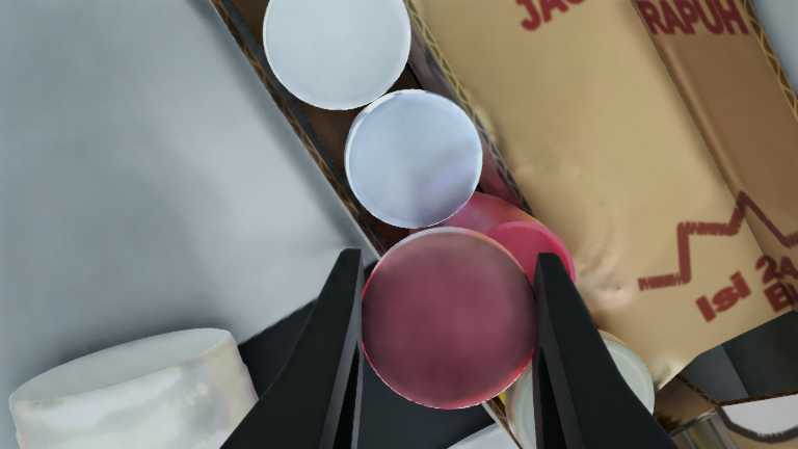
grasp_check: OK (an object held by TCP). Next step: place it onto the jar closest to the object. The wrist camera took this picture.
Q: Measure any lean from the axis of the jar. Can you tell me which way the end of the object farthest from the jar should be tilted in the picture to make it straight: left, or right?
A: Right

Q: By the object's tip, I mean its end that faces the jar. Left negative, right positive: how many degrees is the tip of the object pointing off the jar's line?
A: 13.6°

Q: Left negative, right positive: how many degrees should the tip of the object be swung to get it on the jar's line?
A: -13.6°

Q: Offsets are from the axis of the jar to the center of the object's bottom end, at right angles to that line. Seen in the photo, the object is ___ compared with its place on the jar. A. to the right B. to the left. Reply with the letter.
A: B

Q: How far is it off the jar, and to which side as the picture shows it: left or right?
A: 17 mm to the left

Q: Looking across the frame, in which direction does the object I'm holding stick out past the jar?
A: To the left.

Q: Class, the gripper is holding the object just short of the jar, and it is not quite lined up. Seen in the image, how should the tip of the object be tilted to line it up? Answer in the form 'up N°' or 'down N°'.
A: up 6.7°

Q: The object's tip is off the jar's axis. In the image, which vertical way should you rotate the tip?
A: Up

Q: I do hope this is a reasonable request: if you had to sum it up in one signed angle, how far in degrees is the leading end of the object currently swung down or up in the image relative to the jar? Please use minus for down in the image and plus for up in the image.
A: -6.7°
